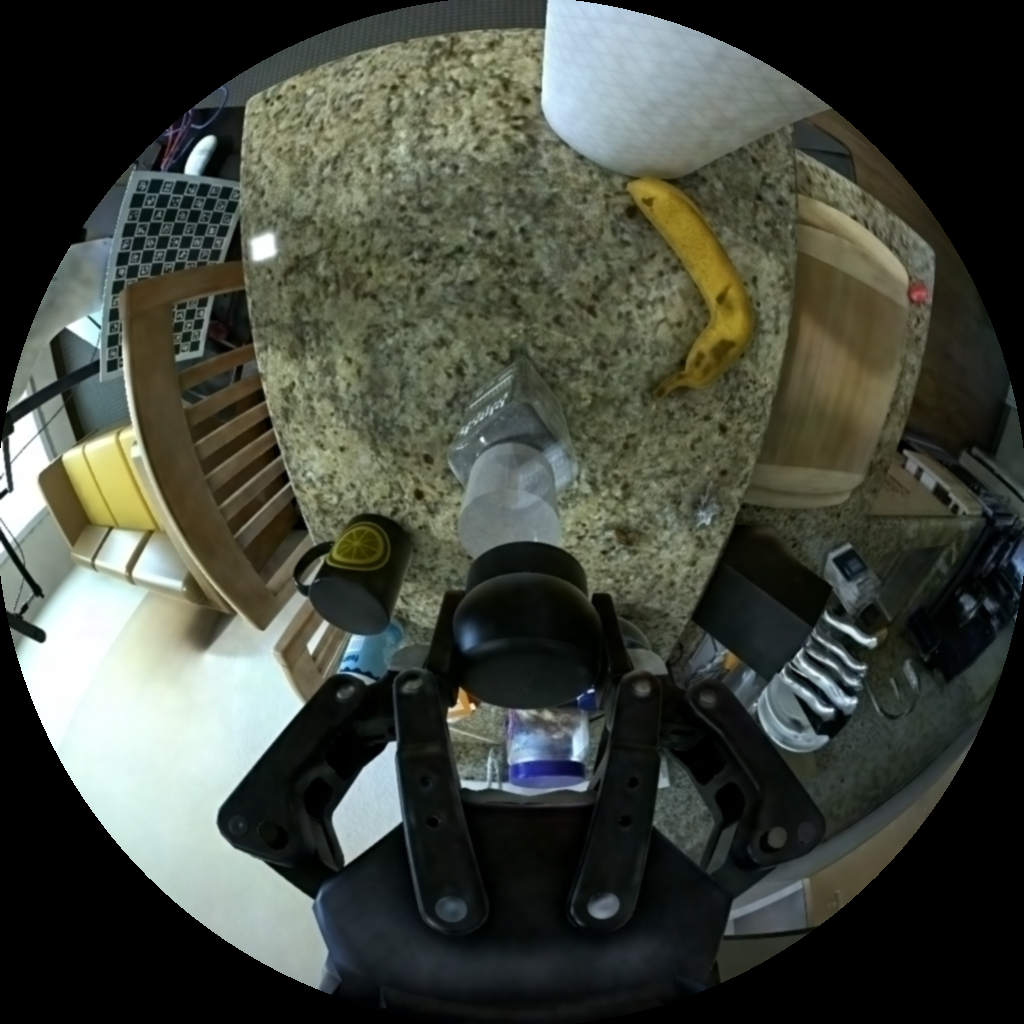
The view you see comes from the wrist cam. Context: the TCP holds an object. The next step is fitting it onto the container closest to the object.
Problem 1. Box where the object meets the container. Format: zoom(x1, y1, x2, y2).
zoom(390, 450, 670, 730)
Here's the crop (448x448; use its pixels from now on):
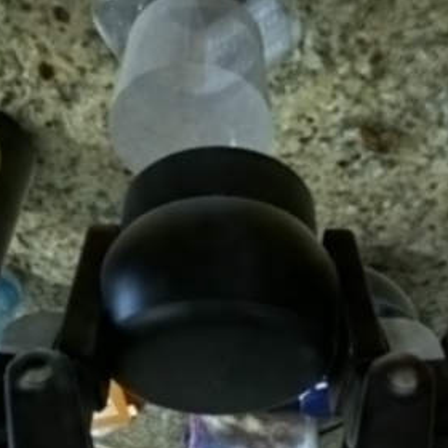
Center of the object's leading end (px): (218, 219)
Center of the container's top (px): (190, 133)
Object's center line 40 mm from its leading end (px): (216, 363)
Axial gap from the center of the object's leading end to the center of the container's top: 15.5 mm
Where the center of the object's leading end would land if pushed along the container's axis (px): (218, 176)
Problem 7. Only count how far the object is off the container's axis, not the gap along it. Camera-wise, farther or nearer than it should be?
Farther
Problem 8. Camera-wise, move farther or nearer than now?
Nearer
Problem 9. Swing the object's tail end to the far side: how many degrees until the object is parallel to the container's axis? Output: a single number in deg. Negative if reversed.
0.5
